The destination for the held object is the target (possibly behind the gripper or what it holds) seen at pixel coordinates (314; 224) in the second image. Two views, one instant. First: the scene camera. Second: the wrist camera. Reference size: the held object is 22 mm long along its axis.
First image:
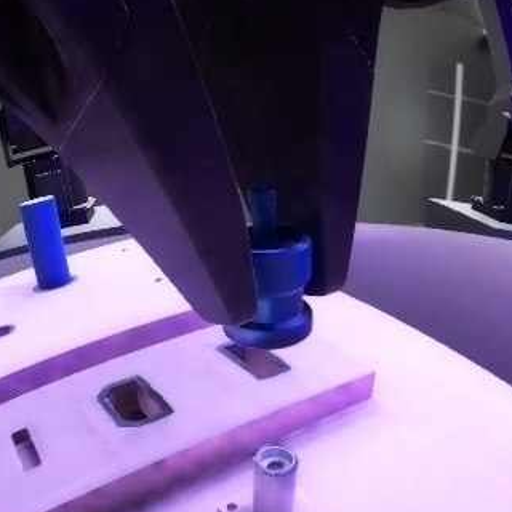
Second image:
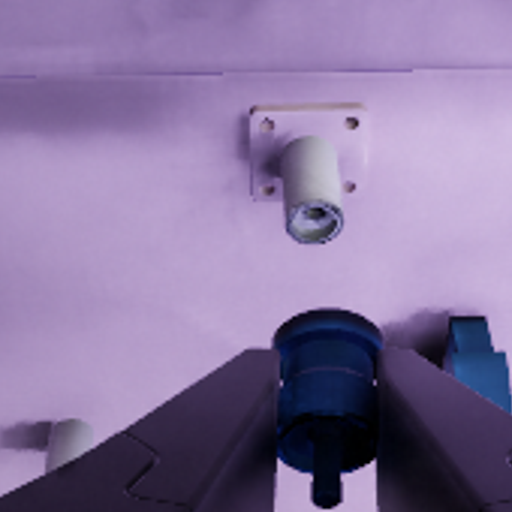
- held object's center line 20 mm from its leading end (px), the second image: x=326, y=487

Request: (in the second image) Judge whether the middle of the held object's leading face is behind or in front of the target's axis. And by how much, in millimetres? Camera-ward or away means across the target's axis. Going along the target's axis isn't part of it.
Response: in front, 3.2 mm

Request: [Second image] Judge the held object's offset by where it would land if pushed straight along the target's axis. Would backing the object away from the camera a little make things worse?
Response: No
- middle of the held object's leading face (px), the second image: x=328, y=342
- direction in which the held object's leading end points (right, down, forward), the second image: [-0.04, -0.66, 0.75]

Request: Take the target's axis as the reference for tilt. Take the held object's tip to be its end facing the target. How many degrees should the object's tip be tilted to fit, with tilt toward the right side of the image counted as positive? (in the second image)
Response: -5°

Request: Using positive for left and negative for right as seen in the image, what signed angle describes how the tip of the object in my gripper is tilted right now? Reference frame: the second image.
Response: -5°
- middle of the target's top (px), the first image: x=275, y=458
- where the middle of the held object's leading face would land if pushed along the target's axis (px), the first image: x=266, y=448
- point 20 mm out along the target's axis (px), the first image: x=279, y=363
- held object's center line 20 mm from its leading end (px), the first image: x=262, y=202
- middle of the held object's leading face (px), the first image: x=267, y=327

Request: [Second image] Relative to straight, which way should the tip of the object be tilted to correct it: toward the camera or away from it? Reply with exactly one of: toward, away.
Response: away

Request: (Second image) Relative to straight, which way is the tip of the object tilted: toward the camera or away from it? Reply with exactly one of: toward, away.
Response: toward
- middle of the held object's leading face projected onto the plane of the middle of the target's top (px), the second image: x=316, y=207
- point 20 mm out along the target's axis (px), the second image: x=324, y=331
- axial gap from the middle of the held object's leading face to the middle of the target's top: 24.8 mm
